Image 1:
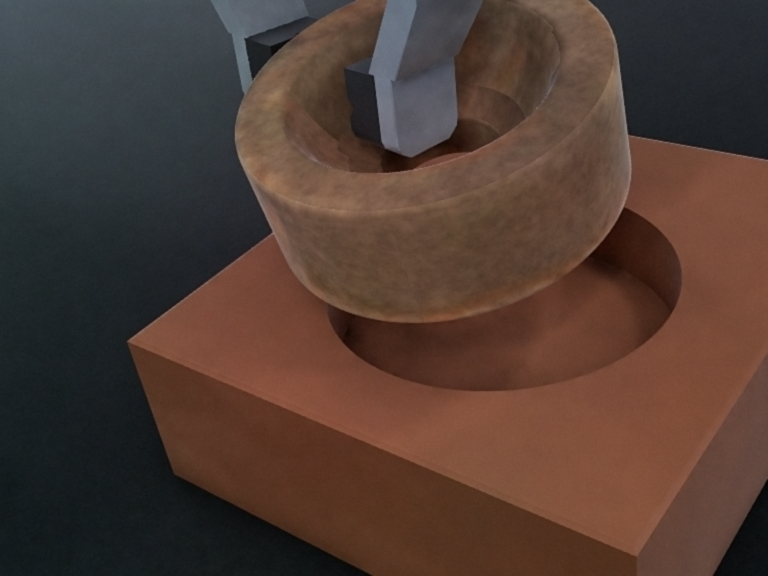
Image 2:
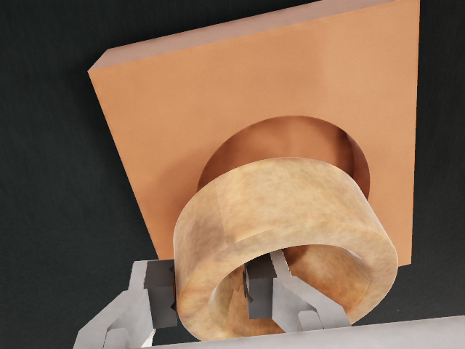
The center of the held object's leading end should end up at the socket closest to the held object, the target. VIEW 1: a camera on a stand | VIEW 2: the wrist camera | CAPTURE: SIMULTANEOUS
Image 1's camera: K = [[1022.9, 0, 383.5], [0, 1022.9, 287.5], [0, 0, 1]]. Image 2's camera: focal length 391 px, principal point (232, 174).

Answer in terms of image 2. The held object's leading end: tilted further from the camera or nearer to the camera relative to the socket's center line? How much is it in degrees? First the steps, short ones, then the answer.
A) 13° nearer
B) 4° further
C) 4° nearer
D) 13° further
If it were straight, the held object would be seen about 38° from end-on
It's seen about 51° from end-on
Its back end leans 51 - 38 = 13° further from the camera, so its leading end points nearer to the camera
Final answer: A
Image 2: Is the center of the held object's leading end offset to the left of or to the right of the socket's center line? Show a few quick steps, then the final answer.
Leading end at (269, 231), socket at (284, 199)
Gap along the axis ≈ 19.3 mm
Pushed straight in, it lands at (261, 205)
Its miss has a component of 23.3 px to the left
Scale that way ≈ 2.23 px/mm
Offset = 23.3 / 2.23 = 10.4 mm
Final answer: left
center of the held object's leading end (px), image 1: (450, 192)
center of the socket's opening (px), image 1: (499, 275)
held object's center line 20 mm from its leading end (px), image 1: (429, 120)
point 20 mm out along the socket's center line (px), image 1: (492, 198)
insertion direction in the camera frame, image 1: [0.14, 0.81, 0.56]
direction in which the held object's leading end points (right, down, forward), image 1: [0.26, 0.68, 0.69]
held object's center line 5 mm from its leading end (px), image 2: (272, 240)
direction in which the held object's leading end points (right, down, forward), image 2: [-0.16, -0.65, 0.75]
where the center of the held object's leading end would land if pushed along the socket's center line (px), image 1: (459, 265)
